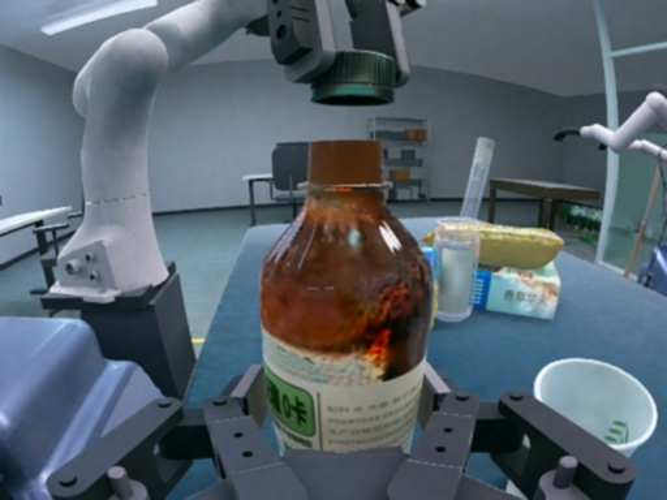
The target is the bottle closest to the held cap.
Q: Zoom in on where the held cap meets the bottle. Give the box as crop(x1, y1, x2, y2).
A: crop(280, 40, 430, 190)
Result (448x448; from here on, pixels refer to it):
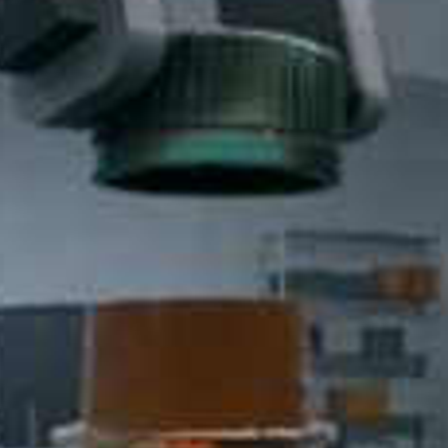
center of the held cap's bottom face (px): (215, 182)
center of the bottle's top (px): (197, 304)
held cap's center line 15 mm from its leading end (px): (215, 67)
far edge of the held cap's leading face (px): (215, 197)
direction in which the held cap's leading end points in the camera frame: [0.00, 0.95, 0.30]
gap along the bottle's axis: 16 mm
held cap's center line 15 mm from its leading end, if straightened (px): (213, 68)
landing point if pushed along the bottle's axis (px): (217, 307)

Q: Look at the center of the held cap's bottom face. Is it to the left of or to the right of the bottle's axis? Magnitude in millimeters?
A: right, 2 mm

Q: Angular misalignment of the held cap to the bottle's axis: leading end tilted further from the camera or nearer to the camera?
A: further
